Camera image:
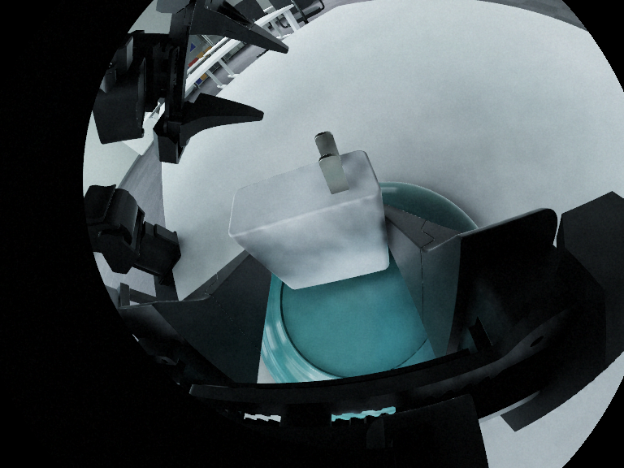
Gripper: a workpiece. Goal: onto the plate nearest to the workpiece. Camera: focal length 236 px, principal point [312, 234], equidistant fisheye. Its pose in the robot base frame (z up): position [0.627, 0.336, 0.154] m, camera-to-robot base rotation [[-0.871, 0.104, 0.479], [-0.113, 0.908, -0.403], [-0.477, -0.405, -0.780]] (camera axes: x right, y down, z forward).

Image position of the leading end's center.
[336, 260]
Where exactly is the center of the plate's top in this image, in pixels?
[355, 289]
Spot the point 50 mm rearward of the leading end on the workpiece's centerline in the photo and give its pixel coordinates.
[306, 208]
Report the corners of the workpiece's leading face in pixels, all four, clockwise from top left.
[288, 252], [379, 229], [390, 268], [290, 290]
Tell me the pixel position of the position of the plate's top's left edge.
[275, 299]
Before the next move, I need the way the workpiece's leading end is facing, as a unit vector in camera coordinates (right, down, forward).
[0.32, 0.51, 0.80]
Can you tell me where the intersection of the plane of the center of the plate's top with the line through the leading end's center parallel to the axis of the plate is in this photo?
[341, 265]
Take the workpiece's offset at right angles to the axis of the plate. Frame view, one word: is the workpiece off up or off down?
up
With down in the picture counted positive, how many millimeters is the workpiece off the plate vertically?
-16.4 mm
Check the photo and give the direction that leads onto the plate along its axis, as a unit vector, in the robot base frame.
[0.00, 0.00, -1.00]
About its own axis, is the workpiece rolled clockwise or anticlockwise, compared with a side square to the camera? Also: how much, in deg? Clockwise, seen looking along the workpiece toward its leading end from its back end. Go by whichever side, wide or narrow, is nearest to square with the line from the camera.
Clockwise, 18 deg
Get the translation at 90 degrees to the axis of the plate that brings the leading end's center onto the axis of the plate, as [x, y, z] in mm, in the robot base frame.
[-9.5, 15.3, 0.0]
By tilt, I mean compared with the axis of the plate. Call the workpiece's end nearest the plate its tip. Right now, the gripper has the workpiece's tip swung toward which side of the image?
Left
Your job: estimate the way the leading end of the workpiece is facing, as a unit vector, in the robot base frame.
[0.16, 0.10, -0.98]
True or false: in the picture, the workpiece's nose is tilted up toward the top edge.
False
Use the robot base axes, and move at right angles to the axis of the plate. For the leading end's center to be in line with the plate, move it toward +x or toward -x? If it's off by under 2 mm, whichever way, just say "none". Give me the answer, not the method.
-x
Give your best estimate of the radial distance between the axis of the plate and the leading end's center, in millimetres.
18.0 mm
